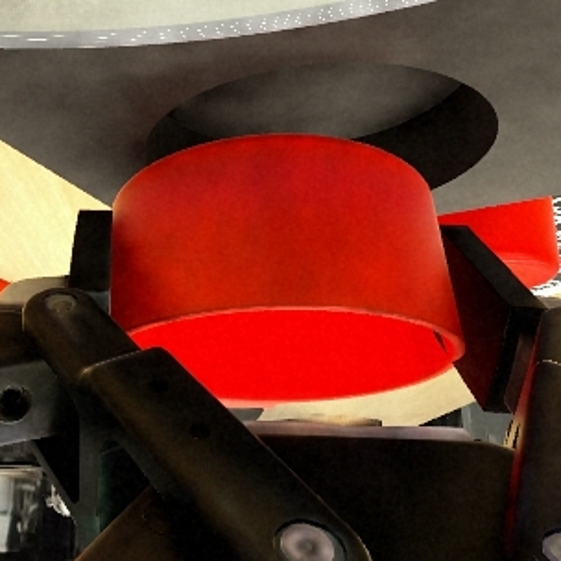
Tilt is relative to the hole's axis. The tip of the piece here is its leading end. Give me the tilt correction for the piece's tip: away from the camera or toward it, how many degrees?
Toward the camera, 4°
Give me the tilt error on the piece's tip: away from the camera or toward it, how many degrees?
Away from the camera, 4°
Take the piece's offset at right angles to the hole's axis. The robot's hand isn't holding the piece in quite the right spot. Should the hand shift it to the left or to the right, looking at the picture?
It should shift it to the right.
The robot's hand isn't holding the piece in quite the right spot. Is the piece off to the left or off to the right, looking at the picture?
It's off to the left.
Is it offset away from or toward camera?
Away
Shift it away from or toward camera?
Toward
